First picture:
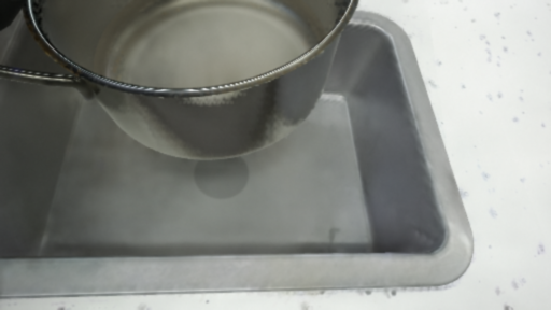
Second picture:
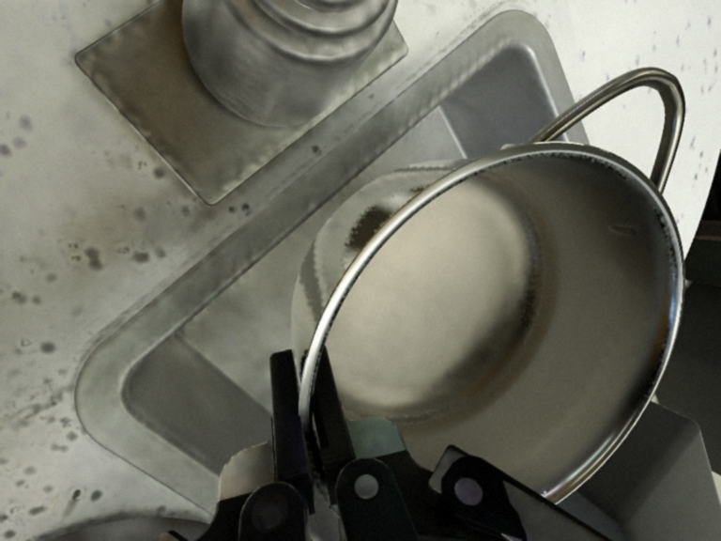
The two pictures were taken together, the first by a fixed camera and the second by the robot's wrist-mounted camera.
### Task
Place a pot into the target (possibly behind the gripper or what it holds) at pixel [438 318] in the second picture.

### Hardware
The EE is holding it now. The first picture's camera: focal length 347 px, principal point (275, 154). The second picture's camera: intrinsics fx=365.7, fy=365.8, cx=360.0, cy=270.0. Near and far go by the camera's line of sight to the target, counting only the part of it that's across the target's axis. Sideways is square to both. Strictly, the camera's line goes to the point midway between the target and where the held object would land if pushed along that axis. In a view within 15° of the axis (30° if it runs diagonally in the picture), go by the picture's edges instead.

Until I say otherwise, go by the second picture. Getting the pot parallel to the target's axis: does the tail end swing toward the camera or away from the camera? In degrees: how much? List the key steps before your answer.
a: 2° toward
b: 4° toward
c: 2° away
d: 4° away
Leading end at (423, 299)
50 mm back along its center line: (495, 357)
If it were straight, that would be at (509, 339)
The difference has a component of 3.6 px toward the camera
At about 2.2 px/mm, that's 3.6 / 2.2 = 1.6 mm
Its tail end leans asin(1.6 / 50) = 2° that way, so its leading end points away from the camera
Final answer: c
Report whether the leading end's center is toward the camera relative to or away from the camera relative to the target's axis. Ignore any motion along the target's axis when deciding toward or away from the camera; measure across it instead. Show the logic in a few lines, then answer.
The second picture: leading end at (423, 299), target at (438, 318)
The first picture: leading end at (217, 69), target at (223, 108)
Let g be the gap along the axis, d the offset away from the second picture's camera, and s the offset downward in the second picture
s ≈ -4.5 mm
In the second picture it looks -9.6 mm out along the axis: 0.65 g + 0.76 d + 0.01 s = -9.6
In the first picture it looks 20.8 mm out along the axis: 0.59 g - 0.74 d - 0.32 s = 20.8
Solving: g = 8.2 mm, d = -19.6 mm
Final answer: Toward
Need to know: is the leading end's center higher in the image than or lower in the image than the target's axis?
Higher
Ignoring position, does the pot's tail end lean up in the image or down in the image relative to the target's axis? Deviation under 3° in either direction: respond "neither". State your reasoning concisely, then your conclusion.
Leading end at (423, 299)
50 mm back along its center line: (495, 357)
If it were straight, that would be at (509, 339)
The difference has a component of 22.2 px down in the image
At about 3.14 px/mm, that's 22.2 / 3.14 = 7.1 mm
Its tail end leans asin(7.1 / 50) = 8° that way, so its leading end points up in the image
Final answer: Down
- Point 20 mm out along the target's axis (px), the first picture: (224, 84)
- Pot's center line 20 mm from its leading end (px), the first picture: (212, 42)
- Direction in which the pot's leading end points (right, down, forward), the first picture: [-0.01, 0.46, 0.89]
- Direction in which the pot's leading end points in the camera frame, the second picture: [-0.31, -0.30, 0.90]
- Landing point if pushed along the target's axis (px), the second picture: (413, 295)
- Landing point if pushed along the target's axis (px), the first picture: (217, 79)
